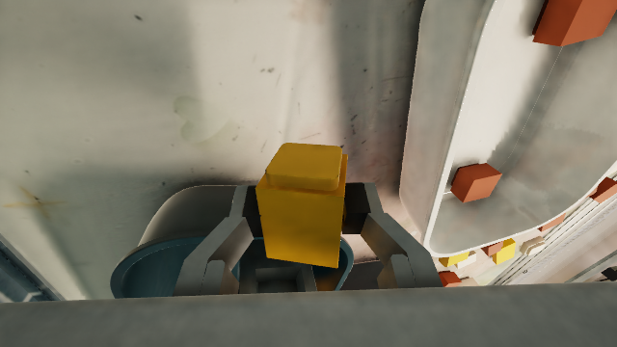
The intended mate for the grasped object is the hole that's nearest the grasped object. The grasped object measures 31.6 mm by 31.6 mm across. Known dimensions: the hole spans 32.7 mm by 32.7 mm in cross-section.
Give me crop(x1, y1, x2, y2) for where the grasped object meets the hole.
crop(160, 47, 460, 347)
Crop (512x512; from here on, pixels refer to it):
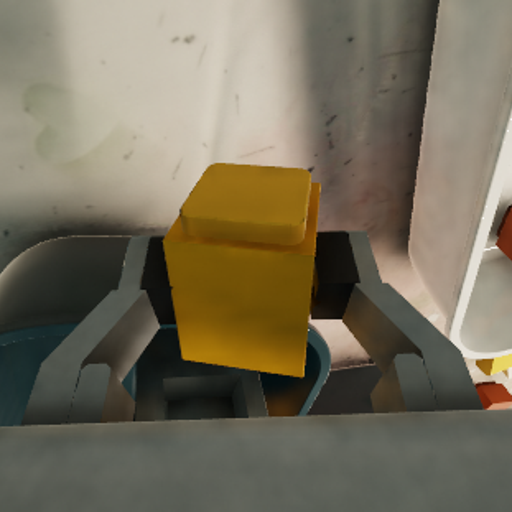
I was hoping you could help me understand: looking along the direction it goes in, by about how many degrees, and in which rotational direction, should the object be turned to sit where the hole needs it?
22.8° counterclockwise
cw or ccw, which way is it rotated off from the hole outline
cw
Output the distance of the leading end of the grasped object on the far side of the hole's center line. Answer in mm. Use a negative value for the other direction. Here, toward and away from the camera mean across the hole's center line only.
-5.4
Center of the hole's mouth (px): (207, 414)
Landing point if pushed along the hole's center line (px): (212, 431)
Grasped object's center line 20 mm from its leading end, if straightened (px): (270, 271)
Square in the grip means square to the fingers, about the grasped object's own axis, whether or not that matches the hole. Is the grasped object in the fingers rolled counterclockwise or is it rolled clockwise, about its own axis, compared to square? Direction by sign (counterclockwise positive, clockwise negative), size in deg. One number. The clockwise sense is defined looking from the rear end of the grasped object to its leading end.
-12.1
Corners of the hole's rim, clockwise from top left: (163, 378), (240, 374), (255, 454), (165, 465)
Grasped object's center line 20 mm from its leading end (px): (251, 267)
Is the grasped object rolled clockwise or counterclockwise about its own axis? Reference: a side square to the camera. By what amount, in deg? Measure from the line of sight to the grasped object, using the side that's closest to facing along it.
11.3° clockwise
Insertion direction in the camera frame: [-0.24, 0.80, 0.56]
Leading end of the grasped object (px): (252, 321)
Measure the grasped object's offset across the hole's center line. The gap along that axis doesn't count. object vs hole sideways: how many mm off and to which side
4.1 mm, right
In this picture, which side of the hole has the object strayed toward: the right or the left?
It has strayed toward the right.
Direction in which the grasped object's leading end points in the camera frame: [0.01, 0.85, 0.53]
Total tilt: 14.5°
